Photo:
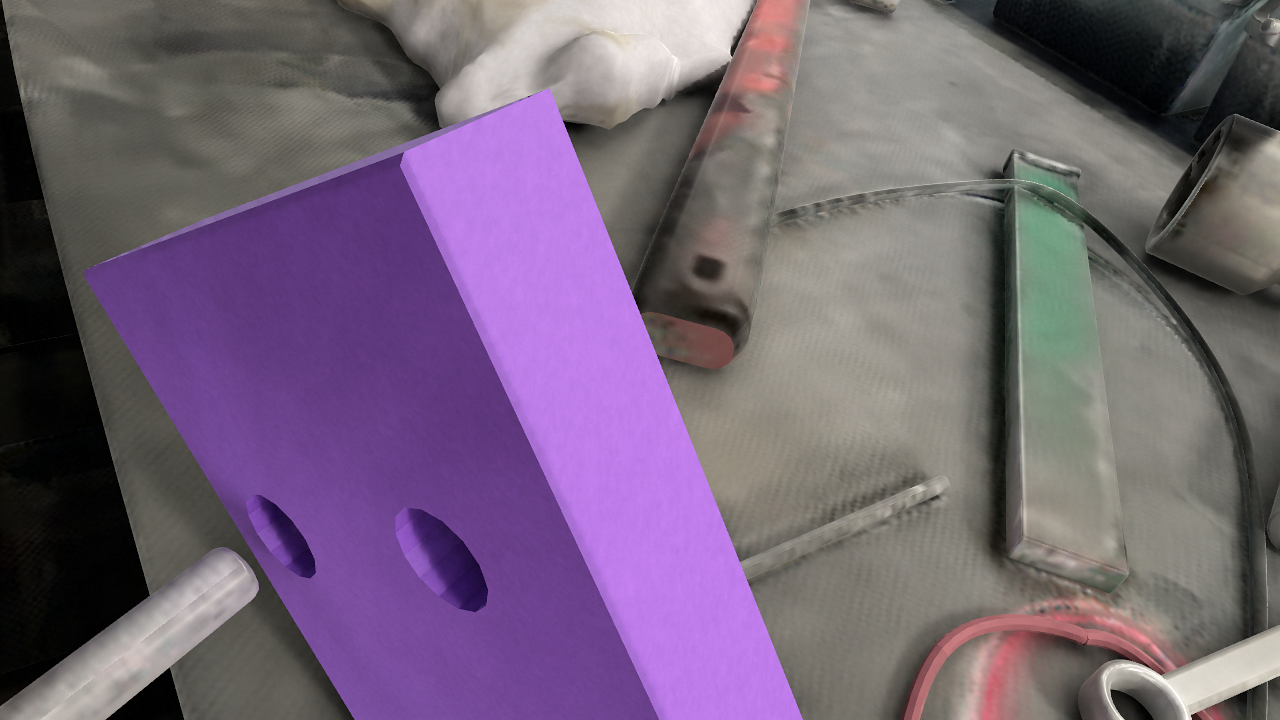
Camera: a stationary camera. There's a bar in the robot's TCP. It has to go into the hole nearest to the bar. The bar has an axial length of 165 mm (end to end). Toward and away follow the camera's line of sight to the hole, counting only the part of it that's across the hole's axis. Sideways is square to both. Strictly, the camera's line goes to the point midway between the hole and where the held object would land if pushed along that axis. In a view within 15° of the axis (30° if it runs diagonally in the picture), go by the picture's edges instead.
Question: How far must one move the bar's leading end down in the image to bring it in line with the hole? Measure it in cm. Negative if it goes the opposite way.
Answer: -0.03
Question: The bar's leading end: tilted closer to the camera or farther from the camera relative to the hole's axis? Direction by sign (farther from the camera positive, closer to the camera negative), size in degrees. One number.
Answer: 5
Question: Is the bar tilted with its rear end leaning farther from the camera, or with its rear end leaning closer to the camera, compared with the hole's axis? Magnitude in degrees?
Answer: closer, 5°
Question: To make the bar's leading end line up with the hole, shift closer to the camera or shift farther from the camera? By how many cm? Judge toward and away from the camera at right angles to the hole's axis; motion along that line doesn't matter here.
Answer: closer, 0.32 cm
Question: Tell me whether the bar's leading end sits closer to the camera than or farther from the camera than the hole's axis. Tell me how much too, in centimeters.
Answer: farther, 0.32 cm
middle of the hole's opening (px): (280, 536)
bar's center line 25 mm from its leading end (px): (74, 695)
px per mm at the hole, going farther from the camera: 2.4
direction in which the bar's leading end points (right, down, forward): [0.51, -0.46, 0.73]
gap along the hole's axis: 0.60 cm
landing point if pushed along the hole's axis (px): (275, 542)
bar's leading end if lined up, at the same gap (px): (245, 562)
